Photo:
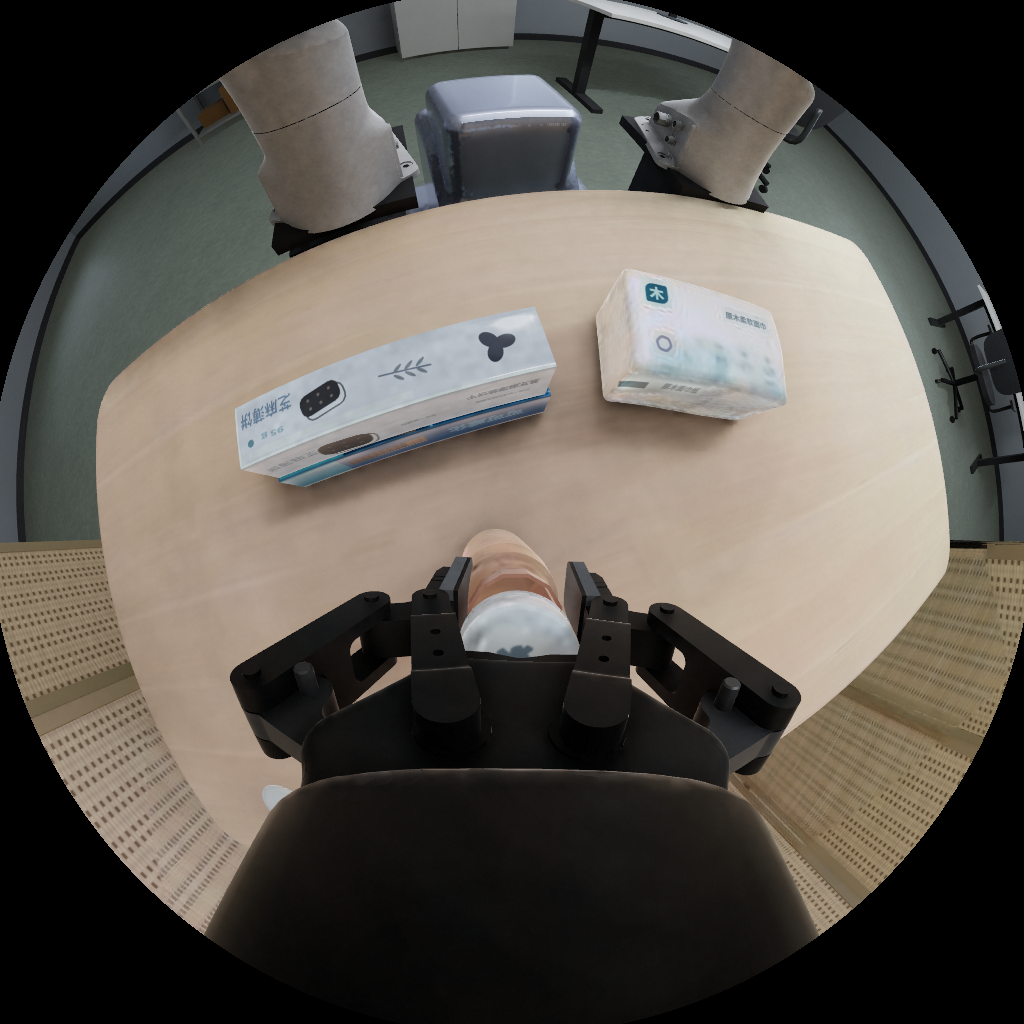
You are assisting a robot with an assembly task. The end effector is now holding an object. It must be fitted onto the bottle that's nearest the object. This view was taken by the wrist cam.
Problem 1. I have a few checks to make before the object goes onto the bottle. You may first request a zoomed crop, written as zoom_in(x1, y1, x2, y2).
zoom_in(430, 550, 640, 760)
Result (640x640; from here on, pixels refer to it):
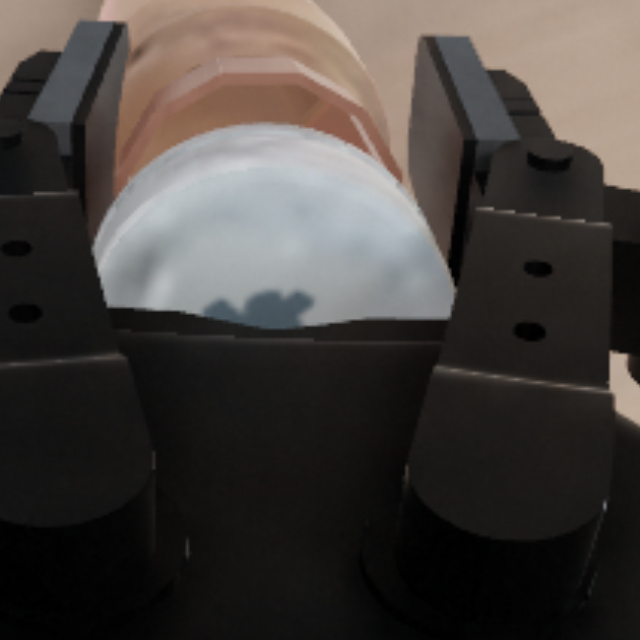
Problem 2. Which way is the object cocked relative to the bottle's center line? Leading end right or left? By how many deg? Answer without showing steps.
right, 2 degrees
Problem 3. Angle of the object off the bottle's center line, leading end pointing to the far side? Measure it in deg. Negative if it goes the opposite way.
2
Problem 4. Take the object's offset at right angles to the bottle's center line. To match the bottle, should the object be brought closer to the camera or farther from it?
Closer
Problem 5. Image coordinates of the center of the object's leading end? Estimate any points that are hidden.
(263, 293)
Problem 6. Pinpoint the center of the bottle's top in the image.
(260, 212)
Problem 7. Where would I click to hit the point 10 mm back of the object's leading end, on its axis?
(266, 321)
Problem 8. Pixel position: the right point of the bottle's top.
(403, 179)
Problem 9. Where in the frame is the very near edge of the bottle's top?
(229, 71)
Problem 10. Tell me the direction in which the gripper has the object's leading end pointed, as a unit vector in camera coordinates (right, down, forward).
[-0.01, 0.05, 1.00]
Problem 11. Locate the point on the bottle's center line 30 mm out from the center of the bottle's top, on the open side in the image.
(281, 299)
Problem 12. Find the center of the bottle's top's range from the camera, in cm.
13.2 cm
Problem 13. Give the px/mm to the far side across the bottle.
8.0
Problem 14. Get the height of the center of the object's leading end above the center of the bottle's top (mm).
5 mm
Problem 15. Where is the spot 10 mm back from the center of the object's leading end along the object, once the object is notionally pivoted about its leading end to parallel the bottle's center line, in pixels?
(270, 324)
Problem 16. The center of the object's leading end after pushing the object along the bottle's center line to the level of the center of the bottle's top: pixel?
(261, 280)
